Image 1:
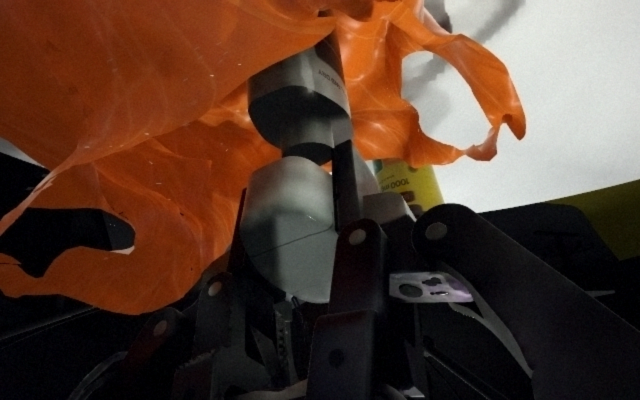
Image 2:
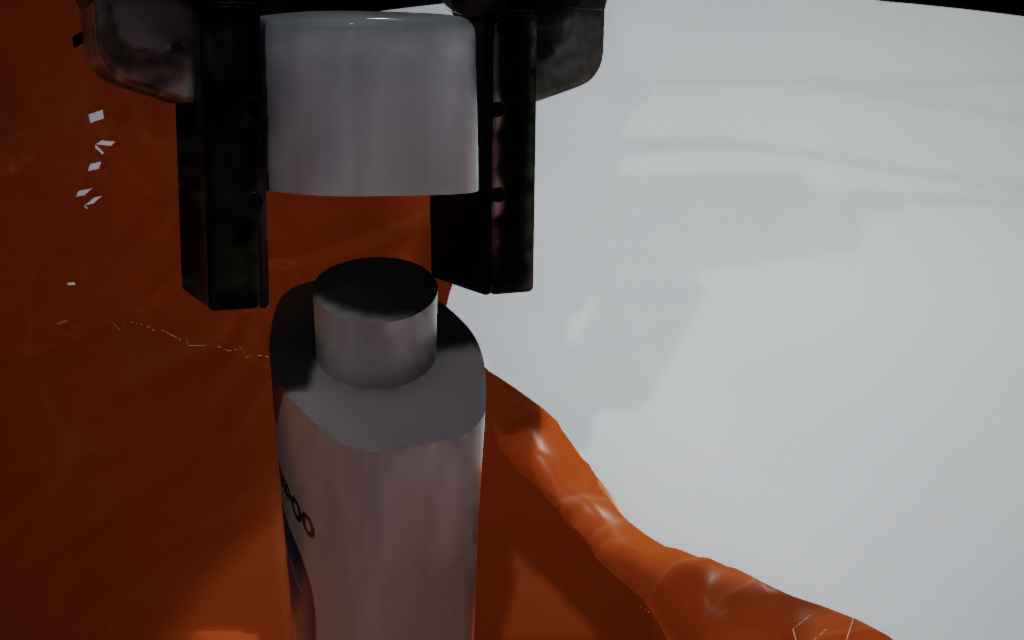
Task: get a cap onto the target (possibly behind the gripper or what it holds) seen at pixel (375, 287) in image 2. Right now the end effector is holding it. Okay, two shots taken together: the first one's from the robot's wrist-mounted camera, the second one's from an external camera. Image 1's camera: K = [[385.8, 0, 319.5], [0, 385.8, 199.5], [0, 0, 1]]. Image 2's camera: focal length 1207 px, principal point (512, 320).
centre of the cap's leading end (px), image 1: (307, 211)
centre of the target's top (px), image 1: (308, 156)
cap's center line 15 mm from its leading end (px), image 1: (307, 246)
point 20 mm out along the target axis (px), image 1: (314, 211)
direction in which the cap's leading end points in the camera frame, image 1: [-0.01, -0.68, 0.73]
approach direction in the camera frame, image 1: [-0.11, -0.91, 0.39]
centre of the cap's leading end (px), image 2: (354, 186)
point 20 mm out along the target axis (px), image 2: (374, 163)
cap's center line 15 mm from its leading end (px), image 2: (352, 72)
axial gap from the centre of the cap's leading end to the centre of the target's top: 18.1 mm
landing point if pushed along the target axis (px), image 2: (357, 299)
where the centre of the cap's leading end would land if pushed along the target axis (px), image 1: (303, 162)

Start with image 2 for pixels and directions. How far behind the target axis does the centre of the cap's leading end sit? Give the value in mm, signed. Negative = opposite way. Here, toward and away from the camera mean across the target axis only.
-3.2

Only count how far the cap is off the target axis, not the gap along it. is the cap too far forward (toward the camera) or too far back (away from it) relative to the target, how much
too far forward, 3.2 mm

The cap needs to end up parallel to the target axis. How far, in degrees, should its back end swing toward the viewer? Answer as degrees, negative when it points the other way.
+24

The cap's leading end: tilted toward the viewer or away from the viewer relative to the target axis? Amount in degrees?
24° toward
